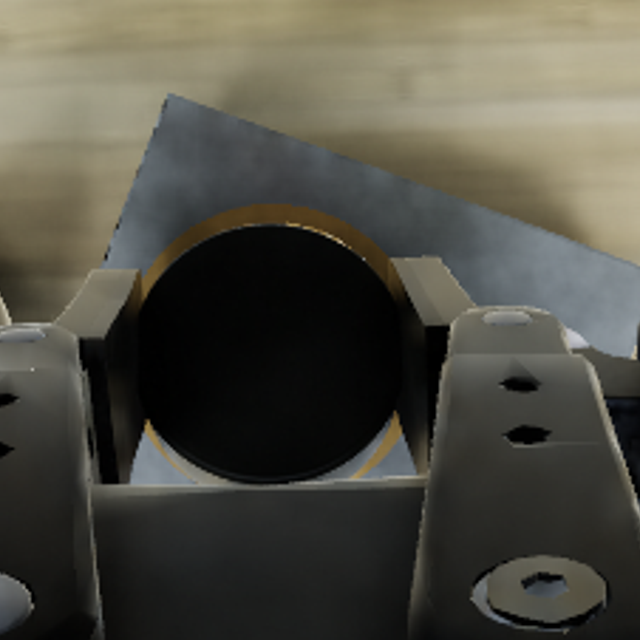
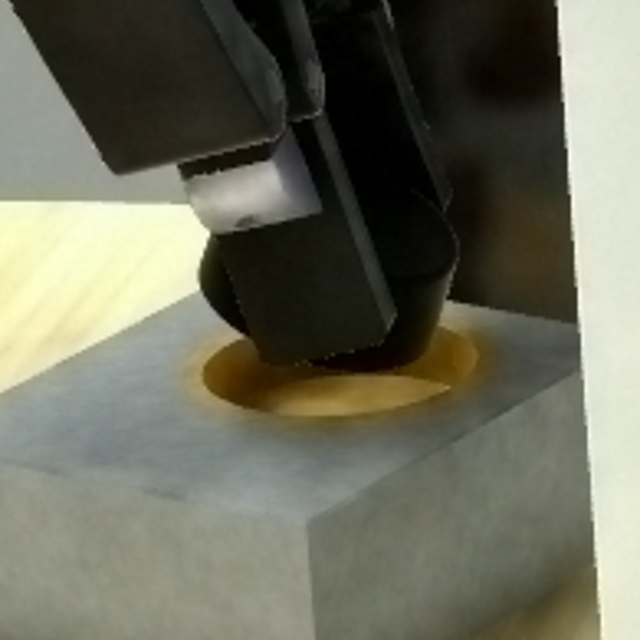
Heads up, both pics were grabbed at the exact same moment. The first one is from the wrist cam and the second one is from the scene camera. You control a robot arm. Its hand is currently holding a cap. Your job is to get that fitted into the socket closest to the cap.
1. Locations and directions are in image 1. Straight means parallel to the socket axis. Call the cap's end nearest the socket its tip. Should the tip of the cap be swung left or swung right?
It should be swung right.
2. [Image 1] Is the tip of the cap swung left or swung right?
It's swung left.
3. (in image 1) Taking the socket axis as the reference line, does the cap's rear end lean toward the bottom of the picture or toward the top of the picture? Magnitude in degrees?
up, 22 degrees
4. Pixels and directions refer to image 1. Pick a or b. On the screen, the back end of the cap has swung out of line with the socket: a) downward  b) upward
b
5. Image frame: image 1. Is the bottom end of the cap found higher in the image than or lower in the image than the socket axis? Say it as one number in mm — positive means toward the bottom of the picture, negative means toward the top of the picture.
3
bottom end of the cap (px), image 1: [270, 379]
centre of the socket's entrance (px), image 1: [271, 355]
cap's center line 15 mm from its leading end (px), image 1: [268, 350]
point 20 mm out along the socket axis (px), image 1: [257, 366]
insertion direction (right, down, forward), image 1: [0.10, 0.12, 0.99]
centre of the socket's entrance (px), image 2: [339, 365]
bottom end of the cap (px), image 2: [315, 304]
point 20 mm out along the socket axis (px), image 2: [330, 246]
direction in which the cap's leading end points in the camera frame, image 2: [-0.26, 0.83, 0.49]
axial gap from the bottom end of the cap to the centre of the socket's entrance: 10 mm
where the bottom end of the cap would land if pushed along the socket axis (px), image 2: [320, 366]
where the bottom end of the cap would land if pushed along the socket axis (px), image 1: [276, 373]
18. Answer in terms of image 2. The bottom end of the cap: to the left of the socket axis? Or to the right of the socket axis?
left
